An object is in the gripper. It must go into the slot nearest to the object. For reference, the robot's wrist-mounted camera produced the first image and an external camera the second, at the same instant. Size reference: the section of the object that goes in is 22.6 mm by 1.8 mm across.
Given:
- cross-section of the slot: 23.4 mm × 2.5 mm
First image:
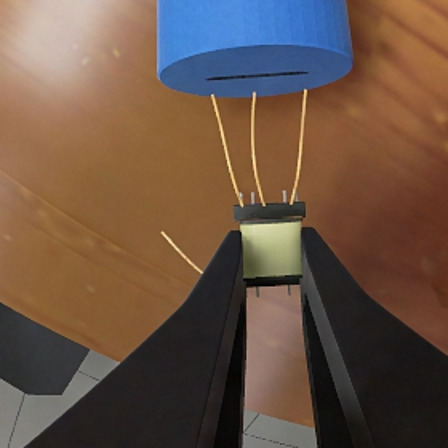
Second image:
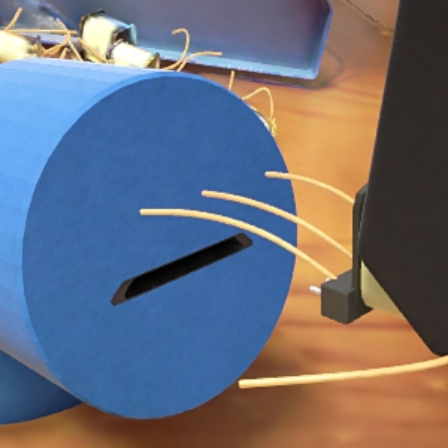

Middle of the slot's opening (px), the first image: [256, 75]
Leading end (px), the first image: [259, 91]
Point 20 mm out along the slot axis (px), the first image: [260, 151]
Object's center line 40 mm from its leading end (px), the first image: [268, 263]
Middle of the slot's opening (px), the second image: [187, 264]
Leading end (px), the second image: [209, 190]
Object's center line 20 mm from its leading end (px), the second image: [320, 221]
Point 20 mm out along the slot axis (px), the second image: [282, 299]
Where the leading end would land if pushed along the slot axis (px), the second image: [175, 182]
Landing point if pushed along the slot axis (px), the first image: [257, 62]
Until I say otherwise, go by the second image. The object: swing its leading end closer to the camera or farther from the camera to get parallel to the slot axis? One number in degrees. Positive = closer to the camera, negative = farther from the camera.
0
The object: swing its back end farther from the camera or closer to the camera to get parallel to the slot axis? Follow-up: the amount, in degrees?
0°
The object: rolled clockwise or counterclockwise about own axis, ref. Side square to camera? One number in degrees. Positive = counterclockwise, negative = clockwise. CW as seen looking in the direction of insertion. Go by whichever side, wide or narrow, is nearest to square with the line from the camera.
24
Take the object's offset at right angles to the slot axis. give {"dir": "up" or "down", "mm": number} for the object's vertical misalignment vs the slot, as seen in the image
{"dir": "up", "mm": 10.9}
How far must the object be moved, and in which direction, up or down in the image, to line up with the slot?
10.9 mm down
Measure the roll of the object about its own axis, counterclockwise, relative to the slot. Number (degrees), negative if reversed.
-1
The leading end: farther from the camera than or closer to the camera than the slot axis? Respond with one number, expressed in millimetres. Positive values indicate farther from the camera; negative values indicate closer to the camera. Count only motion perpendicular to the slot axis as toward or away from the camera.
-5.6
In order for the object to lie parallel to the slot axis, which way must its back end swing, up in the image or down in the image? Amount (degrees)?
Up, 1°
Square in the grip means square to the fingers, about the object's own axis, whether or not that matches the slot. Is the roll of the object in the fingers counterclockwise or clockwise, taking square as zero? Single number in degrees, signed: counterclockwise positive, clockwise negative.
-1
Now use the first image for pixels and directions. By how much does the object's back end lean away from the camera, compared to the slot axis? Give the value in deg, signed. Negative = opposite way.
1
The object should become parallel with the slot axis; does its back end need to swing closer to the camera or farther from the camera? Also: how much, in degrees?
Closer, 1°
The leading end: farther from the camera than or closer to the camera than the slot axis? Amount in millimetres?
Closer, 12.2 mm
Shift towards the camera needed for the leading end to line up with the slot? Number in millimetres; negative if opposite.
-12.2
